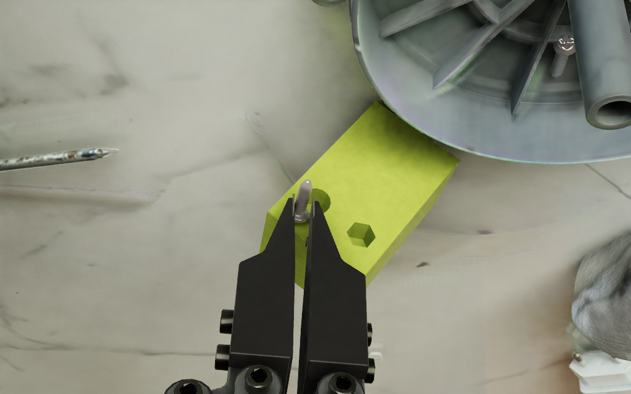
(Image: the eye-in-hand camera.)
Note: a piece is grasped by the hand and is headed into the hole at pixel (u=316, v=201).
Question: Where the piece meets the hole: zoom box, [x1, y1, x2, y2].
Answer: [230, 170, 340, 280]
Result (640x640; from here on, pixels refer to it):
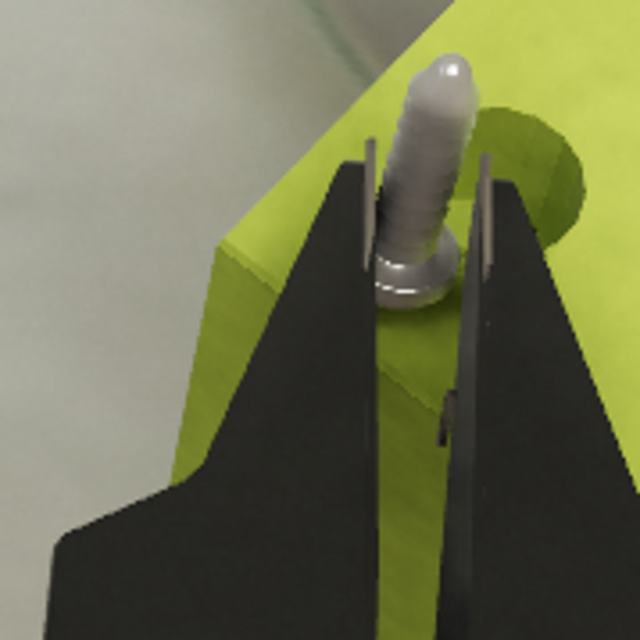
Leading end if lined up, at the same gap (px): (505,163)
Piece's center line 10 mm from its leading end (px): (433,132)
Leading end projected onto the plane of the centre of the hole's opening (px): (385,292)
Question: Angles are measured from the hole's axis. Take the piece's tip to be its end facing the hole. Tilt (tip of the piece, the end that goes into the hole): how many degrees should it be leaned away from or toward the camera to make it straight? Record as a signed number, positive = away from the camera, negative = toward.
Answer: 13°
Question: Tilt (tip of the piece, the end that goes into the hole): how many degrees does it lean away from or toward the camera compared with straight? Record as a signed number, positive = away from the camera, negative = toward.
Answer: -13°
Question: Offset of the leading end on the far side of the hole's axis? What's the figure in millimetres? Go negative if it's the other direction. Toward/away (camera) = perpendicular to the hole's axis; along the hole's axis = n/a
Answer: -7.8
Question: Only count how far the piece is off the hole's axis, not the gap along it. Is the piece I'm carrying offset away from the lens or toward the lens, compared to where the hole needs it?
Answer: It's offset toward the lens.
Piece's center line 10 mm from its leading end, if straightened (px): (419,169)
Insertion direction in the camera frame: [-0.15, 0.50, 0.85]
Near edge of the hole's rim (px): (479,254)
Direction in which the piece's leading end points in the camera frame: [-0.21, 0.68, 0.70]
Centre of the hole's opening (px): (500,181)
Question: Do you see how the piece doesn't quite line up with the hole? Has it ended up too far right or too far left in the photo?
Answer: It's ended up too far left.
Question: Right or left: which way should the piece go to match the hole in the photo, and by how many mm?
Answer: Right, 3.8 mm
